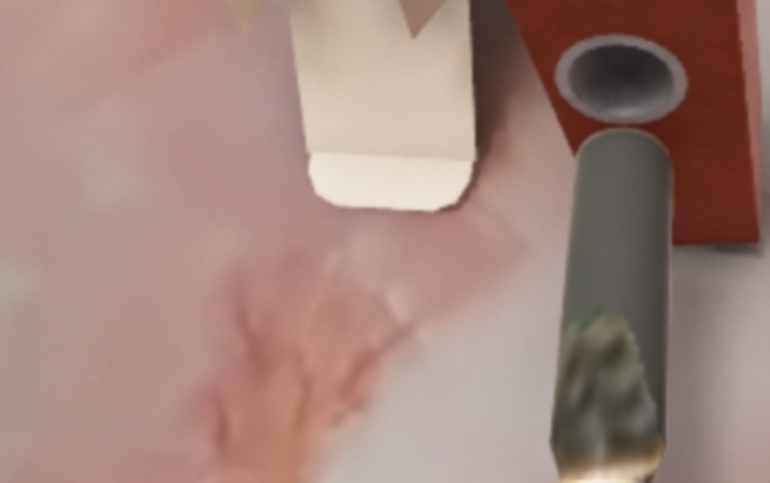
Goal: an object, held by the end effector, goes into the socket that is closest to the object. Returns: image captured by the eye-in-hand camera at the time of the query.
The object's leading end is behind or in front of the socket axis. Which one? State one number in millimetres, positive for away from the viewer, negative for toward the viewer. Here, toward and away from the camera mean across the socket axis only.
5.8

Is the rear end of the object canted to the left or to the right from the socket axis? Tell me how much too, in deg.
right, 1 degree

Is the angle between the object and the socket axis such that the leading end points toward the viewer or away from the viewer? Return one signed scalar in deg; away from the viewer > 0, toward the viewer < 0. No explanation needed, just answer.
7

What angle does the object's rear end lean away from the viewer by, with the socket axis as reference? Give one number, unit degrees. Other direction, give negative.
-7

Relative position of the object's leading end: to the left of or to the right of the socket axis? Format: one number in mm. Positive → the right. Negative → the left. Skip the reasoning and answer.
1.6
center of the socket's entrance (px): [621, 82]
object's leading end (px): [624, 160]
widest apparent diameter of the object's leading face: 96 px
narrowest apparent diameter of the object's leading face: 65 px
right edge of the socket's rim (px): [674, 88]
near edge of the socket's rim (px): [624, 44]
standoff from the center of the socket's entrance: 11.1 mm
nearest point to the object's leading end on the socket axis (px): [616, 138]
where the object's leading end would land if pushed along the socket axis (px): [628, 106]
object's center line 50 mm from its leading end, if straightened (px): [600, 449]
